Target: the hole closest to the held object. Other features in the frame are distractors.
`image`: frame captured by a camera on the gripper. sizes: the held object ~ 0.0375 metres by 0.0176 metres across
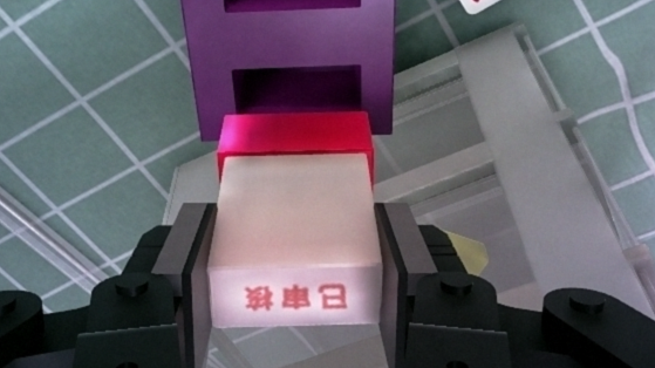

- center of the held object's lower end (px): (296, 141)
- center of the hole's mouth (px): (297, 94)
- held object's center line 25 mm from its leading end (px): (296, 190)
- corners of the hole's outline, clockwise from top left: (231, 69), (361, 64), (361, 118), (237, 123)
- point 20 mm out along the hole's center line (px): (297, 130)
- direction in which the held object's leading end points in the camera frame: [-0.01, -0.45, 0.89]
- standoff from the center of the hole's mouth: 35.8 mm
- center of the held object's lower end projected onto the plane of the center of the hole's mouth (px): (297, 74)
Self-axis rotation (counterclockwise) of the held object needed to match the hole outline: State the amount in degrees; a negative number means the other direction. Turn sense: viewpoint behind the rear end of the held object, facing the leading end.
1
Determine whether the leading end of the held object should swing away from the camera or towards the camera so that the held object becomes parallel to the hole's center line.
towards
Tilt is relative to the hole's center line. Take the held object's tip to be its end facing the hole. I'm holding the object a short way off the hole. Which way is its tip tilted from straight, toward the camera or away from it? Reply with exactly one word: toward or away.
away
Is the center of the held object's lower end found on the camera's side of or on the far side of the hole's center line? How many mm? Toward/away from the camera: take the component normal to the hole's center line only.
7.2 mm to the camera's side
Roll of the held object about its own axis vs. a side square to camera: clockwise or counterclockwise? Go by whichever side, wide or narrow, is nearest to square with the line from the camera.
counterclockwise
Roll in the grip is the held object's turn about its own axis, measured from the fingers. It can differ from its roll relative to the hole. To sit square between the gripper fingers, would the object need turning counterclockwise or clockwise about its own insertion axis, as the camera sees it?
Clockwise
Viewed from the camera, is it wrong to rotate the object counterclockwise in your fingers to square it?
Yes
